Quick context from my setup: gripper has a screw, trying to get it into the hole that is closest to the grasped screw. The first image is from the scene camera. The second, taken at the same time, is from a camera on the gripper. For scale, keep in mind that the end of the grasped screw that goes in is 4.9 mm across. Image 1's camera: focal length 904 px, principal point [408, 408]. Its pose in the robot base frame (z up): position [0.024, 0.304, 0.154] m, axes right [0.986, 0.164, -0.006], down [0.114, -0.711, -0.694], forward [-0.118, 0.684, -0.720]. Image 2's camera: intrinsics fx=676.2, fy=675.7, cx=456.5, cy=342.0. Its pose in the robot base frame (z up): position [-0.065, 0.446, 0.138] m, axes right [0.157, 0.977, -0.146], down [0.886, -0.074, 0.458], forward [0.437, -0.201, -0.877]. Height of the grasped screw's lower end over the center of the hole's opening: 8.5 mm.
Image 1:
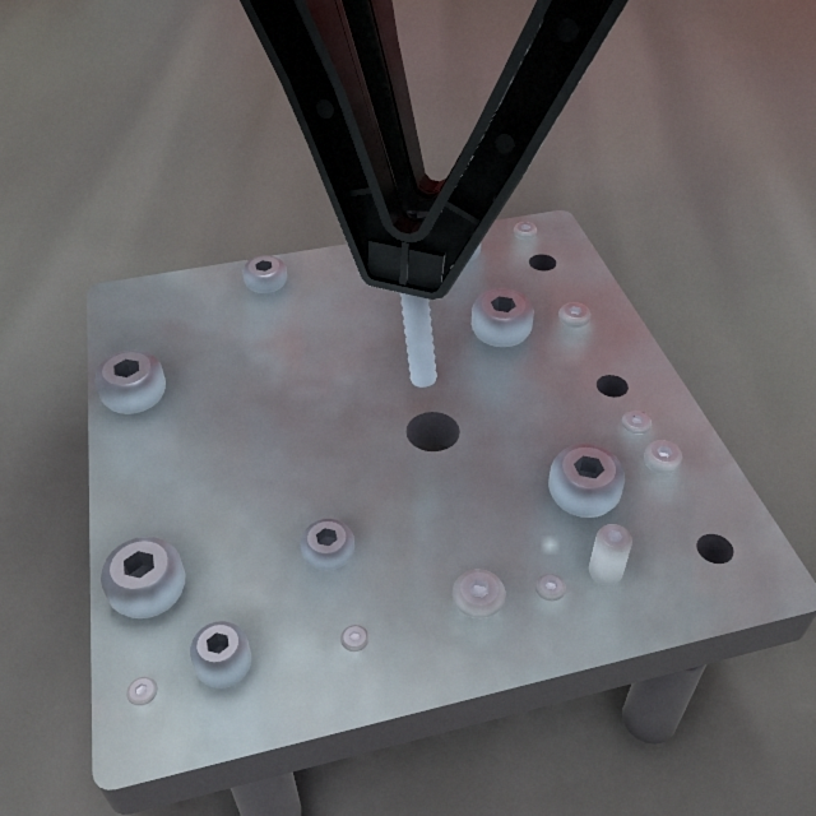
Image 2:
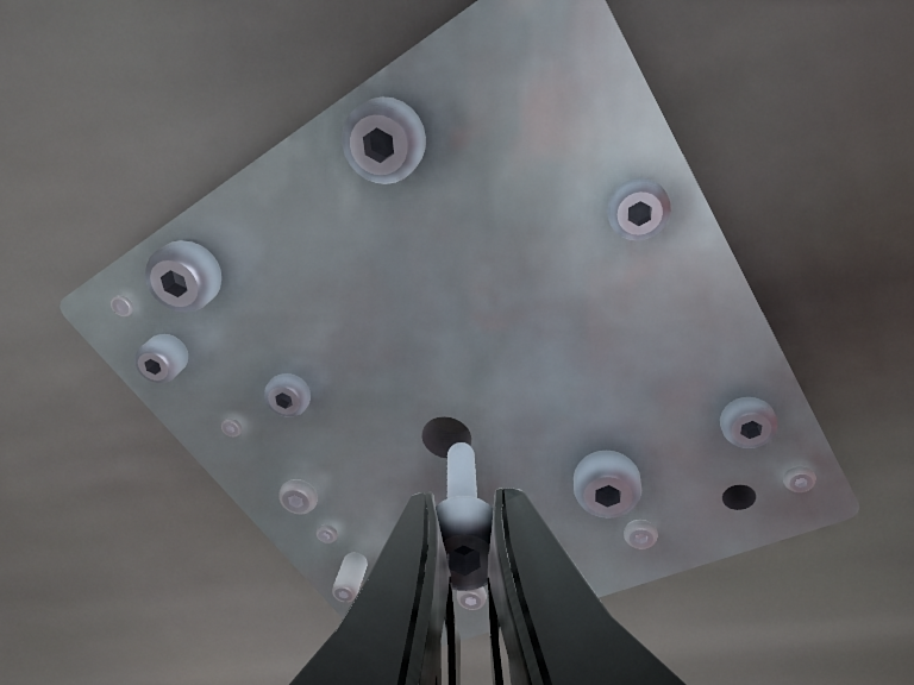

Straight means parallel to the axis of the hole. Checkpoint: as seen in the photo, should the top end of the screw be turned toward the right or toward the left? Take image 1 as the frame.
right
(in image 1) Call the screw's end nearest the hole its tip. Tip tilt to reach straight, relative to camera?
11° away from the camera.
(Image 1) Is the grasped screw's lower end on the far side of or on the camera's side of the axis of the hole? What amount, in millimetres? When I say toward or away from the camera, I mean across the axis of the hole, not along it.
4.8 mm to the far side
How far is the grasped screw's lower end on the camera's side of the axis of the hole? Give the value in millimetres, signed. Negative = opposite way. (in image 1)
-4.8
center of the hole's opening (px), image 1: [432, 431]
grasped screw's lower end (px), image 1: [423, 380]
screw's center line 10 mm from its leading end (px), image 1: [418, 333]
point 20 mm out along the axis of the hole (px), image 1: [434, 351]
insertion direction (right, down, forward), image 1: [0.01, 0.69, 0.72]
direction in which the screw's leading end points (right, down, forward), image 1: [0.10, 0.82, 0.57]
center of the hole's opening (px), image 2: [446, 438]
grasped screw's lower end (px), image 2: [460, 452]
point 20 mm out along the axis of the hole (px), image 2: [428, 506]
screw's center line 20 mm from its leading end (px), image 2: [462, 514]
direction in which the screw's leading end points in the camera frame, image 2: [-0.01, -0.32, 0.95]
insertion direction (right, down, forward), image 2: [0.15, -0.46, 0.88]
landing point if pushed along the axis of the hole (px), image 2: [467, 426]
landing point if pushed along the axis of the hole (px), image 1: [423, 412]
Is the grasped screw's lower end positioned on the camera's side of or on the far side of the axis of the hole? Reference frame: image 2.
camera's side
